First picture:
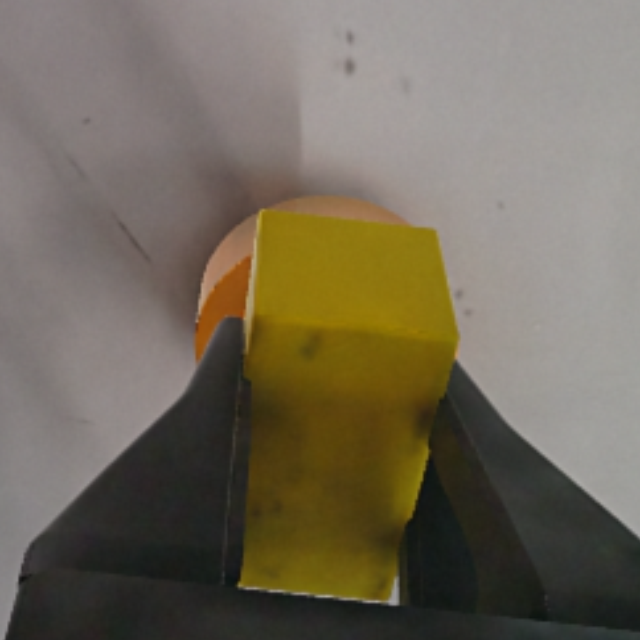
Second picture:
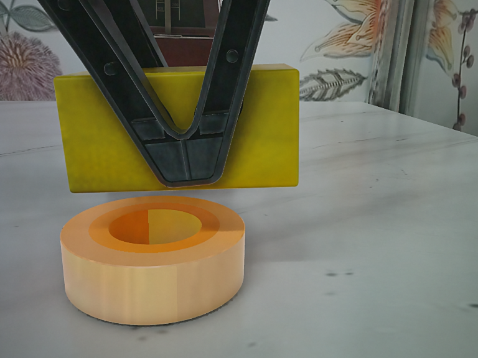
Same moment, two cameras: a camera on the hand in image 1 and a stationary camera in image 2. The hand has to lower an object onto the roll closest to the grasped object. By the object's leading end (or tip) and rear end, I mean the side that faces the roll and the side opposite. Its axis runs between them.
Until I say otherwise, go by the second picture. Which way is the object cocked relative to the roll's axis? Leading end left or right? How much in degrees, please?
3° right

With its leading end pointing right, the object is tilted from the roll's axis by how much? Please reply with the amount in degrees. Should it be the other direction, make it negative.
+3

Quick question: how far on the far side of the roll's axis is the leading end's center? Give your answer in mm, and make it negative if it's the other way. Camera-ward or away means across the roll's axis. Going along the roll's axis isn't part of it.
+1

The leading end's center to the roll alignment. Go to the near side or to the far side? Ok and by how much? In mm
1 mm to the near side
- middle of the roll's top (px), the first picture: (325, 349)
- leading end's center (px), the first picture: (323, 352)
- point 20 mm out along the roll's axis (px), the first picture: (329, 416)
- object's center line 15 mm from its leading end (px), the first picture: (325, 410)
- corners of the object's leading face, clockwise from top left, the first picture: (259, 205), (438, 226), (378, 478), (224, 461)
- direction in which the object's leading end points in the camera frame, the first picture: [0.04, -0.50, 0.86]
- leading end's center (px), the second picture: (189, 174)
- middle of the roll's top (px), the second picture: (155, 224)
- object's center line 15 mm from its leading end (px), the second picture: (186, 121)
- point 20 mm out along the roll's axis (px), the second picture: (153, 156)
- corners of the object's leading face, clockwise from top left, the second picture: (68, 194), (103, 163), (287, 158), (299, 188)
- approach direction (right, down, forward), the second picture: [-0.02, 0.96, 0.29]
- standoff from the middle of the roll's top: 14 mm
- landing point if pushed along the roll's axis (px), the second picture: (190, 222)
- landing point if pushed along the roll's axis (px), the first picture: (321, 307)
